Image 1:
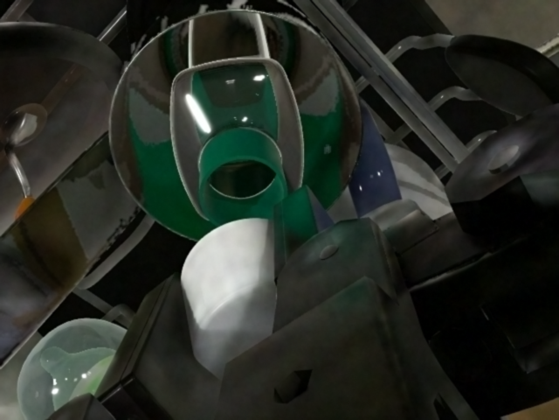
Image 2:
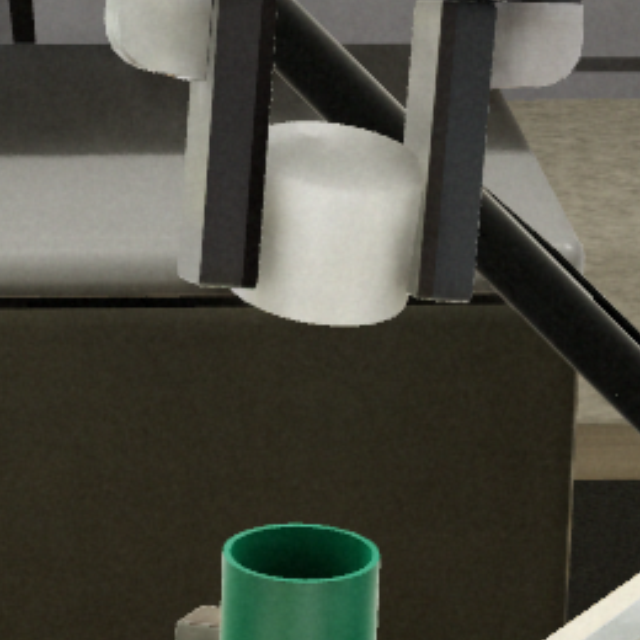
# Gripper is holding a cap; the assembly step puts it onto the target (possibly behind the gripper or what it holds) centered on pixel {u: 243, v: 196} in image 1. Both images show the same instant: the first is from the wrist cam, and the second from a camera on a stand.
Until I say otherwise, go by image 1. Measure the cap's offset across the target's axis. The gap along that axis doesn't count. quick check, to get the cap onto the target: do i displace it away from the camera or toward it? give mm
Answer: away from the camera, 3 mm
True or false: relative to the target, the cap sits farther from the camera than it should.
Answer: False
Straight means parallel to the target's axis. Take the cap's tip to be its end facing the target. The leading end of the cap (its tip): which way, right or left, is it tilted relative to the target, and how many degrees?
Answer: Left, 8.3°
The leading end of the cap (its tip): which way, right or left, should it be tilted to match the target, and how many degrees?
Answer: Right, 8.3°
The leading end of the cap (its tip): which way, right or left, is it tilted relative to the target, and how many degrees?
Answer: Left, 8.3°
